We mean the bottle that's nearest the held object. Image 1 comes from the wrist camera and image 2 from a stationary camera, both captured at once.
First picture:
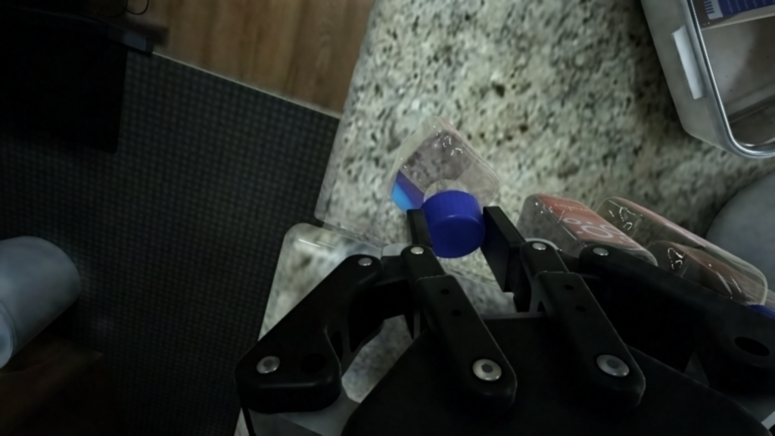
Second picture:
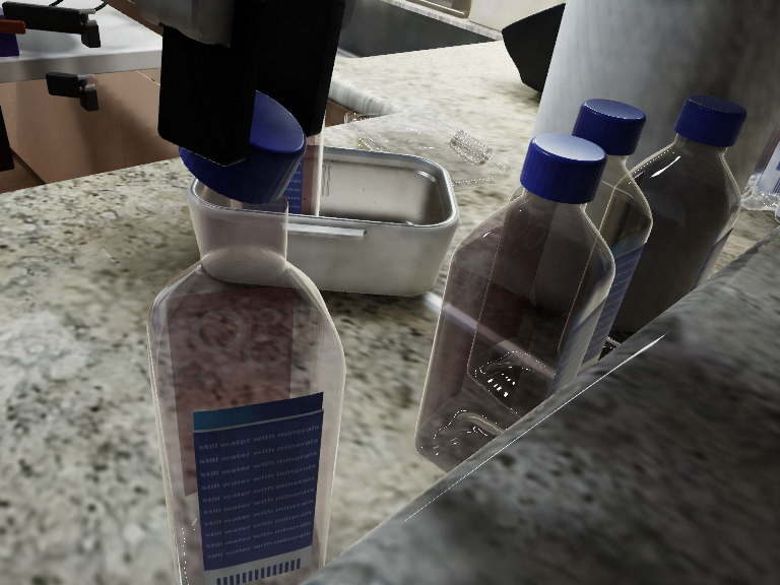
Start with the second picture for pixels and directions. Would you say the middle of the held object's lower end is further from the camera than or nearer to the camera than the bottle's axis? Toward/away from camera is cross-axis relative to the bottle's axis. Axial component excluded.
Further
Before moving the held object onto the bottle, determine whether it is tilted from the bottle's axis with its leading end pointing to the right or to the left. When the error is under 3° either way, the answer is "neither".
Left
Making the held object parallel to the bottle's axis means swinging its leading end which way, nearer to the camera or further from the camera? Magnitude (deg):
Nearer, 11°
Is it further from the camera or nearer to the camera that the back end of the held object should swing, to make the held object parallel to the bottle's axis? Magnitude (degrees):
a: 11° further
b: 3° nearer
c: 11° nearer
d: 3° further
a
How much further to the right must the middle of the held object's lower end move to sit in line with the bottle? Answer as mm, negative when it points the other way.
2.4
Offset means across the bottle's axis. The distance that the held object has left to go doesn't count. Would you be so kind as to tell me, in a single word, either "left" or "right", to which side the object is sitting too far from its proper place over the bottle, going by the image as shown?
left
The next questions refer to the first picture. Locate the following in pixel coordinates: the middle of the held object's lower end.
(449, 214)
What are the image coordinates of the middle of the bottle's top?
(448, 212)
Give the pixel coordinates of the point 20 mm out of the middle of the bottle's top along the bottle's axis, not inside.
(451, 226)
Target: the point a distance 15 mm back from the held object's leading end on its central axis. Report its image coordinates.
(453, 236)
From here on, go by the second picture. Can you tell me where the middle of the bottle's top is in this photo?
(243, 201)
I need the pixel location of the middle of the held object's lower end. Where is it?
(233, 164)
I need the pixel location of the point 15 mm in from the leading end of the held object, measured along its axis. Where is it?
(255, 122)
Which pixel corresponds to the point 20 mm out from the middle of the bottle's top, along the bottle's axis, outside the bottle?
(242, 134)
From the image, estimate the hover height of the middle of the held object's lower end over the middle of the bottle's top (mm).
10.6 mm
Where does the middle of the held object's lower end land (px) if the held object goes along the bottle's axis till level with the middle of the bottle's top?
(234, 199)
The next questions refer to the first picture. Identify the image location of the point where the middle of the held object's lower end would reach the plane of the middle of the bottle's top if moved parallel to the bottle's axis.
(447, 207)
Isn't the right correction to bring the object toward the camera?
No
